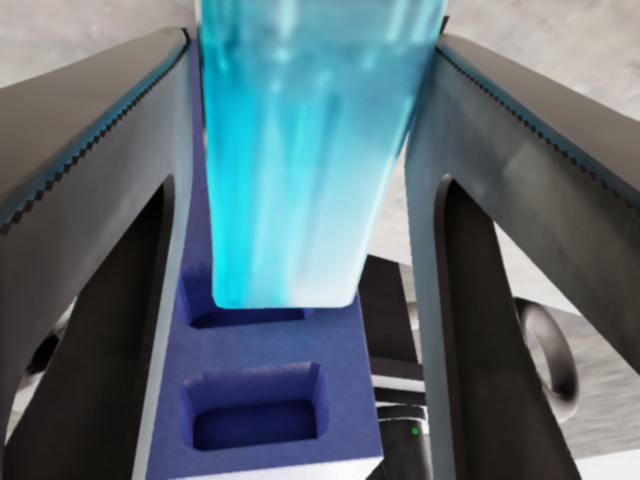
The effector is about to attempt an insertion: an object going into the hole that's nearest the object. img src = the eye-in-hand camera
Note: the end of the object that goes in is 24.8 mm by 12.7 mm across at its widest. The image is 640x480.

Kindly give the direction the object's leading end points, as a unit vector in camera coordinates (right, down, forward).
[-0.08, 0.55, 0.83]

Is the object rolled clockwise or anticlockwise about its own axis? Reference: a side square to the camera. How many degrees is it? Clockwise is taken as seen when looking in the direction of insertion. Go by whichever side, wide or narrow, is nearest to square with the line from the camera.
Anticlockwise, 6°

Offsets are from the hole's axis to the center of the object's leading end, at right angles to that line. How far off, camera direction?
3.2 mm too close to the camera.

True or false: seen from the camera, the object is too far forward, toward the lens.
True

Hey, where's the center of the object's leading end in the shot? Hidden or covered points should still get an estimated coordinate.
x=284, y=284

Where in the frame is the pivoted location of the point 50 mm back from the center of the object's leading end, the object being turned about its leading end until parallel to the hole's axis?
x=297, y=101

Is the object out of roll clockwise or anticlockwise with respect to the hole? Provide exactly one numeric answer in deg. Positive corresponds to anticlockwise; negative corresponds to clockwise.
-3

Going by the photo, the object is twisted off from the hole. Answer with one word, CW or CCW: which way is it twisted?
CW

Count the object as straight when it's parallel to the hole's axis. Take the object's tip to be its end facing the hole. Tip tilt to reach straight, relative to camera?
6° away from the camera.

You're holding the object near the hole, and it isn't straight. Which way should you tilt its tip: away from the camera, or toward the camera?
away

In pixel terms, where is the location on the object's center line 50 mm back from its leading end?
x=299, y=64

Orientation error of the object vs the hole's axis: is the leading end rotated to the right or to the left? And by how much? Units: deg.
0°

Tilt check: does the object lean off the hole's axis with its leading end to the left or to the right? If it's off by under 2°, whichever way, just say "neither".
neither

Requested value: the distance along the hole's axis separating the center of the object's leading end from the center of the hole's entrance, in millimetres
10.3 mm

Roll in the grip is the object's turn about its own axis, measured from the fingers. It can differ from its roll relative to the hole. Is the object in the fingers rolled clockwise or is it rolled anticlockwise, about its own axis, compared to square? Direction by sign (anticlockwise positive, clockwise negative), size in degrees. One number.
+4

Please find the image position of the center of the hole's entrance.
x=246, y=290

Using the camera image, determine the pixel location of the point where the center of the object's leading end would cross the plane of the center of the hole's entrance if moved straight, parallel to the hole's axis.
x=282, y=306
